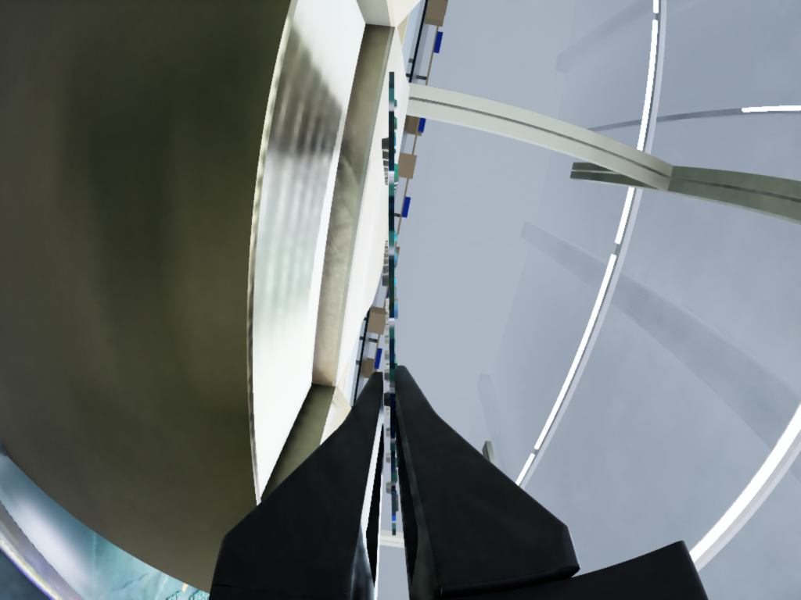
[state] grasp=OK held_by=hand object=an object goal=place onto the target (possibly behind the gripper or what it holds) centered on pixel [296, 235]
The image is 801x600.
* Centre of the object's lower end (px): [384, 294]
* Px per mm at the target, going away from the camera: 0.6
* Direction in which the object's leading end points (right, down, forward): [-1.00, 0.01, -0.03]
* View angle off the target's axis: 73.5°
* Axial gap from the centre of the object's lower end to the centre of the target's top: 45 mm
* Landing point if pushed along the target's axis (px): [282, 275]
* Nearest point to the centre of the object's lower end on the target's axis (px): [393, 251]

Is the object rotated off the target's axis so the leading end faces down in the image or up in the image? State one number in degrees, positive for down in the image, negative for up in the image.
10.9

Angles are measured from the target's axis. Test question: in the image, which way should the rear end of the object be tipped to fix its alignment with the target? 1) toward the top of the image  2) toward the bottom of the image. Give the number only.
2

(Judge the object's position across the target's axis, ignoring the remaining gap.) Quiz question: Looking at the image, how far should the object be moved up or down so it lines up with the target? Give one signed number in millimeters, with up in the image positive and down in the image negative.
+19 mm

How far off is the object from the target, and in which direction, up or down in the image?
19 mm down

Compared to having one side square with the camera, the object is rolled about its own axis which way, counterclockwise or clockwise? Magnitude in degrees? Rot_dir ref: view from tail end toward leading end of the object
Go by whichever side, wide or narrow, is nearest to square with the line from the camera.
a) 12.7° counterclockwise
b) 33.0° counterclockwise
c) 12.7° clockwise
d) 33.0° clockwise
a

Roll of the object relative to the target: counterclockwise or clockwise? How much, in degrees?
Clockwise, 6.8°

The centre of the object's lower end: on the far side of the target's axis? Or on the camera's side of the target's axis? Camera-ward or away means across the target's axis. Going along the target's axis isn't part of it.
Camera's side

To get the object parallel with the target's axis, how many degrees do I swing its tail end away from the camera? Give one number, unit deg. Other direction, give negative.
-1.4
